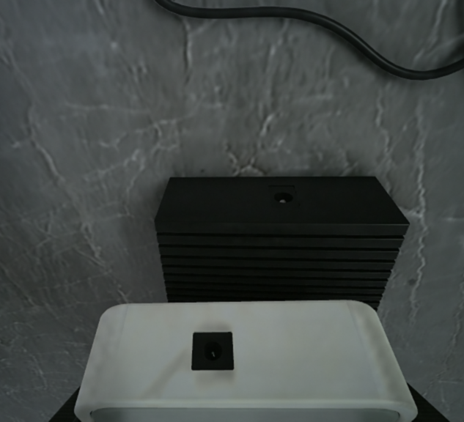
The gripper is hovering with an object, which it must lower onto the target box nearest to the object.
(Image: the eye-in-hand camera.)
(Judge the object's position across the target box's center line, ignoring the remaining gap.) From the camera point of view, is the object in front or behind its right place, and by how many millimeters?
In front, 11.0 mm
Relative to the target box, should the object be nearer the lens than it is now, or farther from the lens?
Farther
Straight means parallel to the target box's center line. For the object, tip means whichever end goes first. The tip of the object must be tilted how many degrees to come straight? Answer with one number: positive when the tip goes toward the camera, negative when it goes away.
-8°
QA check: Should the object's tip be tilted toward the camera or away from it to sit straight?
The tip should be tilted 8° away from the camera.
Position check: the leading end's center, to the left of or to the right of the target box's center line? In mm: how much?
left, 10.5 mm
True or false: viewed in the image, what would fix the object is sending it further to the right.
True
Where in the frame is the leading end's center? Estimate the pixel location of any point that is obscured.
(234, 381)
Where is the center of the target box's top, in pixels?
(263, 370)
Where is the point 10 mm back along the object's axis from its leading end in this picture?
(236, 414)
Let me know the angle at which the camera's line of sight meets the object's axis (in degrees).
70°
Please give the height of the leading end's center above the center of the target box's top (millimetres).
10.7 mm
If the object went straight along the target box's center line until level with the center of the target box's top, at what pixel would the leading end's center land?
(234, 352)
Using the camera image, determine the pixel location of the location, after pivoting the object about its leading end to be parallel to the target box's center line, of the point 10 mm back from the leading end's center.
(234, 413)
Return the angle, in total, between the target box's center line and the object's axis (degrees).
9°
